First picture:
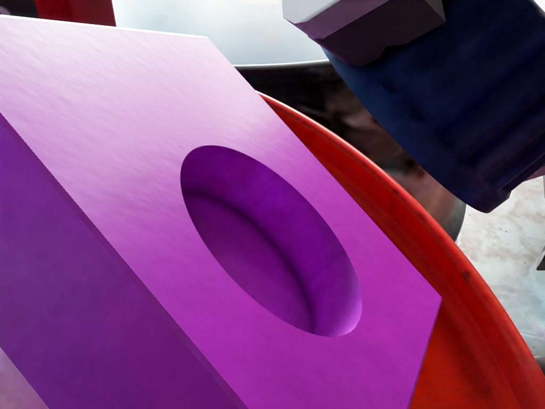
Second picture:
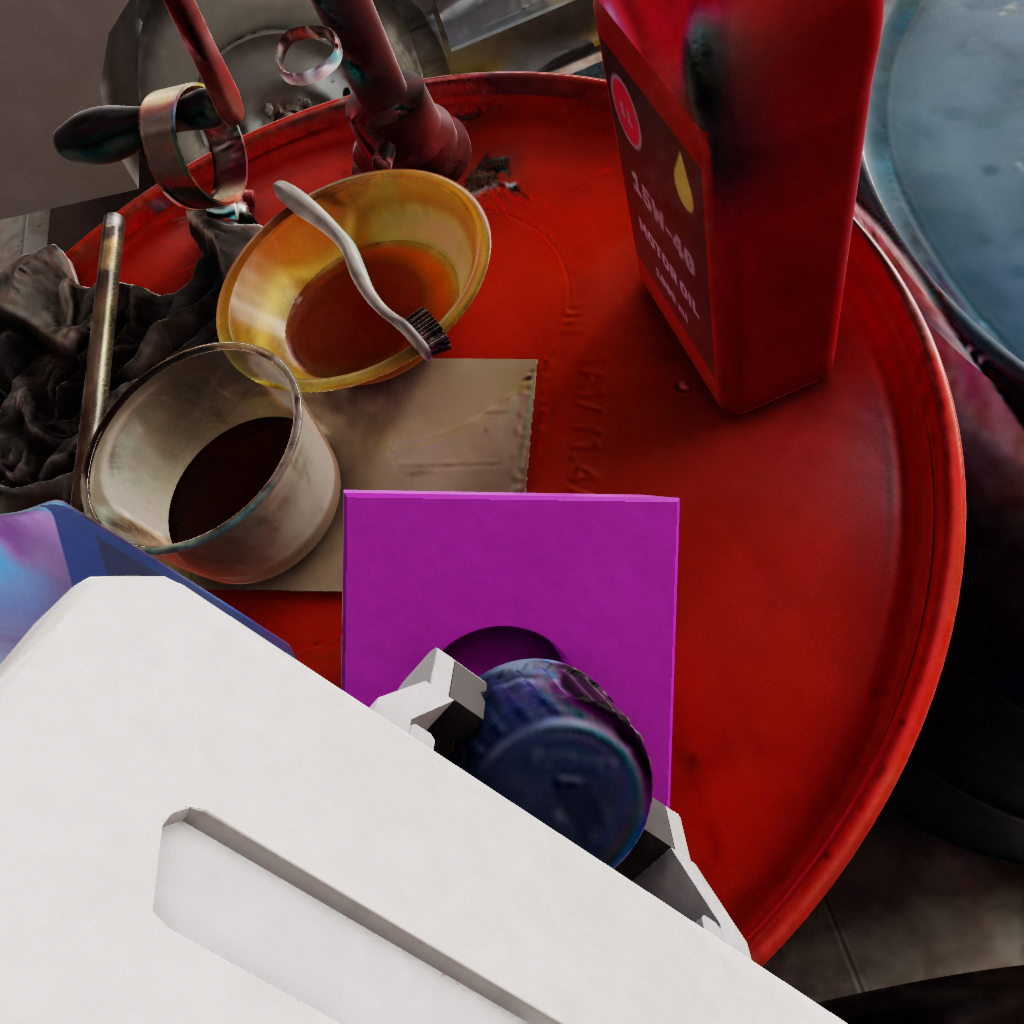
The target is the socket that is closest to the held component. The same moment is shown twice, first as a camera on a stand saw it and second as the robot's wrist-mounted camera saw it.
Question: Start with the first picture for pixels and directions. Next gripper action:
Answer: It's lined up and straight, so slide it straight in.
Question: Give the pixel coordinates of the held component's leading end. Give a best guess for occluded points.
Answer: [404, 112]
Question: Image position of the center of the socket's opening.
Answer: [277, 233]
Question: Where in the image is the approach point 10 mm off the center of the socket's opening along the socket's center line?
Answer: [309, 204]
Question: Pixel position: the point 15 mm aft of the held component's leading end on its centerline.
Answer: [468, 55]
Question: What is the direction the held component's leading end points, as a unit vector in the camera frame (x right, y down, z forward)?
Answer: [-0.66, 0.62, 0.41]
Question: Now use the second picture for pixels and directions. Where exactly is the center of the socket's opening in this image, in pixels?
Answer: [499, 712]
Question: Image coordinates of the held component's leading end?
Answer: [529, 754]
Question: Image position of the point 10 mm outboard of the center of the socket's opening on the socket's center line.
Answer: [506, 722]
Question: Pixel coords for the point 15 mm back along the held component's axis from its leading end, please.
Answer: [545, 777]
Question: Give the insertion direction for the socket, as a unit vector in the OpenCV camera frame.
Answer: [-0.21, -0.05, 0.98]
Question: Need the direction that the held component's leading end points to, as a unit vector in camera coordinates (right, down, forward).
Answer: [-0.21, -0.07, 0.97]
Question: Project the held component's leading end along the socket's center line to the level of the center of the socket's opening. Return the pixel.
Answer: [500, 711]
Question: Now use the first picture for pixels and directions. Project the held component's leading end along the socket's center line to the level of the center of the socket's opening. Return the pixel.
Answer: [277, 231]
